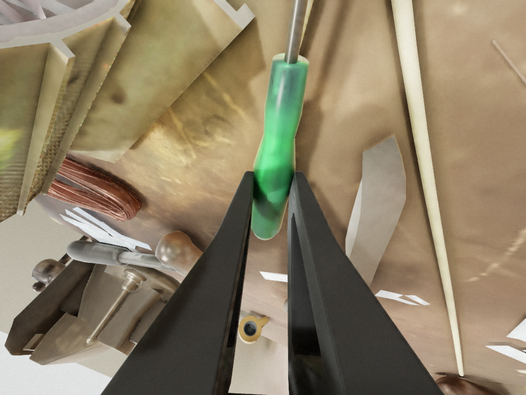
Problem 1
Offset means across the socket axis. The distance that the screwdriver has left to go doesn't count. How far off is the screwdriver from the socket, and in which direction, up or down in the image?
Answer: 7.2 mm up
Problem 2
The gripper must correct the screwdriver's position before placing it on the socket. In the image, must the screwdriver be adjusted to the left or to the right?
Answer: To the right
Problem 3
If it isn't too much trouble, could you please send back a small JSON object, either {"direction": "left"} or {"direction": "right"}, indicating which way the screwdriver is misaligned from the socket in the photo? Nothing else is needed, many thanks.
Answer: {"direction": "left"}
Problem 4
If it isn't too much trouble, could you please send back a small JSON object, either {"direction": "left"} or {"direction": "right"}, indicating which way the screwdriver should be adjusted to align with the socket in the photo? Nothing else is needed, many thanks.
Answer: {"direction": "right"}
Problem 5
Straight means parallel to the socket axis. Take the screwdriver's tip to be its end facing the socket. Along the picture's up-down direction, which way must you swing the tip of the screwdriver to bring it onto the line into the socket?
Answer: Downward
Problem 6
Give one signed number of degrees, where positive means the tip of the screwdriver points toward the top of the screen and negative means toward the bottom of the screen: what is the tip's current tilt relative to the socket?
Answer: 3
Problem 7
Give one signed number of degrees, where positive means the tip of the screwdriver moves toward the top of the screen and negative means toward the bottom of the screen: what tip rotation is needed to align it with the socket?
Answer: -3
